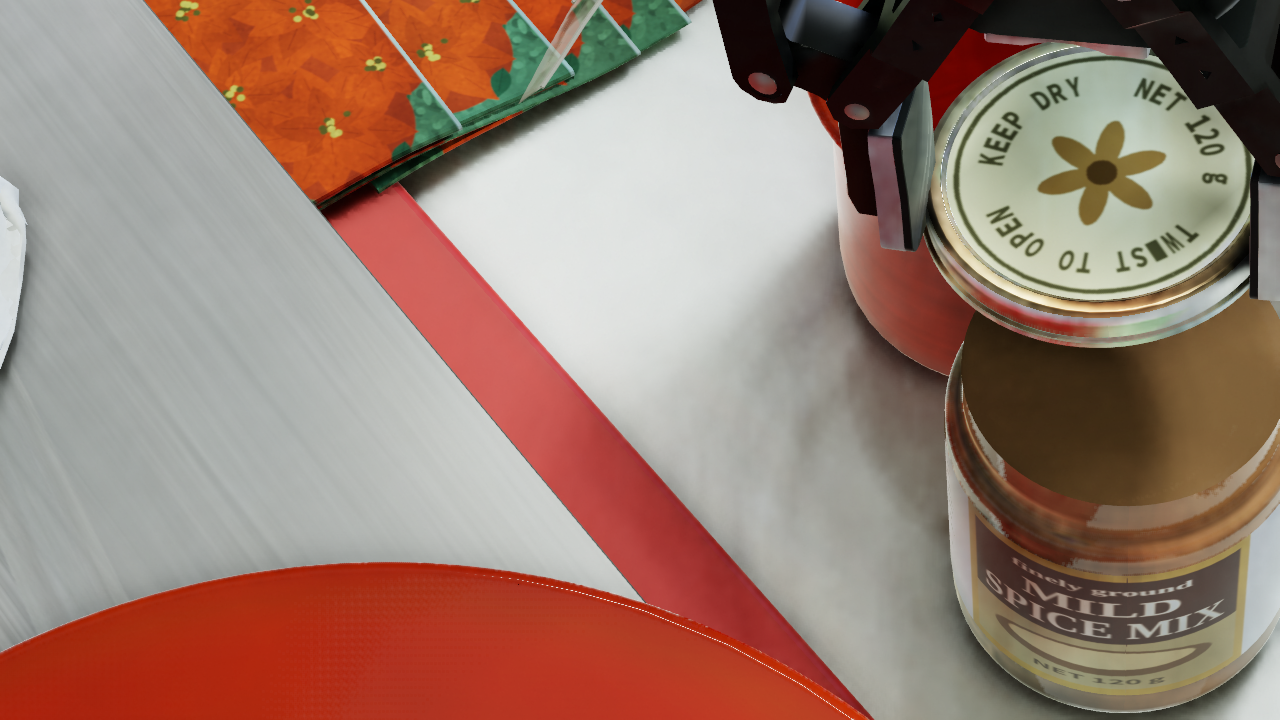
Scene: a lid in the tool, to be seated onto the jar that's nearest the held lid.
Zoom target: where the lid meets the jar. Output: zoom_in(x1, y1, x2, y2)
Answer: zoom_in(600, 0, 1280, 680)
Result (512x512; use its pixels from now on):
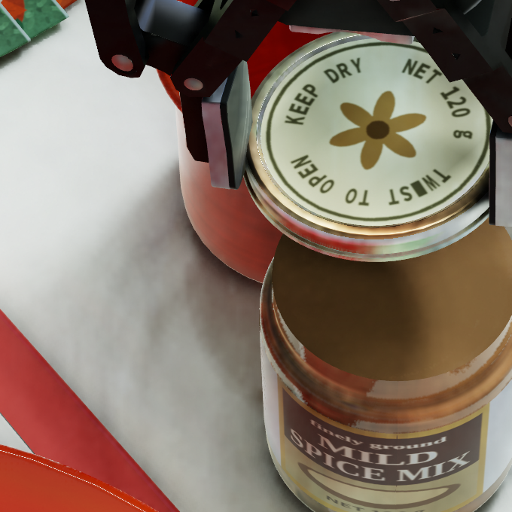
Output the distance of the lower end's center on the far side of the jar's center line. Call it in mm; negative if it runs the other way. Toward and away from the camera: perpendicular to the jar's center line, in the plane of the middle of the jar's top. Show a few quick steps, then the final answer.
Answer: Lower end at (379, 148), jar at (395, 274)
Gap along the axis ≈ 31.0 mm
Pushed straight on, it lands at (378, 212)
Its miss has a component of 61.5 px farther from the camera
Scale that way ≈ 3.07 px/mm
Offset = 61.5 / 3.07 = 20.0 mm
Answer: 20.0
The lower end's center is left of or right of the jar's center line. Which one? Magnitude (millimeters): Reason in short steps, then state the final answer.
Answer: Lower end at (379, 148), jar at (395, 274)
Gap along the axis ≈ 31.0 mm
Pushed straight on, it lands at (378, 212)
Its miss has a component of 18.2 px left
Scale that way ≈ 3.69 px/mm
Offset = 18.2 / 3.69 = 4.9 mm
Answer: left, 4.9 mm
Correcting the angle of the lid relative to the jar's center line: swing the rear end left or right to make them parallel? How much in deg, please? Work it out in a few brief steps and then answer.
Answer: Lower end at (379, 148)
10 mm back along its center line: (377, 125)
If it were straight, that would be at (379, 126)
The difference has a component of 2.0 px left
At about 3.82 px/mm, that's 2.0 / 3.82 = 0.5 mm
Its rear end leans asin(0.5 / 10) = 3° that way, so its lower end points right
Answer: right, 3°
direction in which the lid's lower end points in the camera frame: [0.14, 0.56, 0.82]
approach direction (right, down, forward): [0.09, 0.54, 0.84]
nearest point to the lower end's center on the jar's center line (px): (396, 211)
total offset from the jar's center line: 20.6 mm
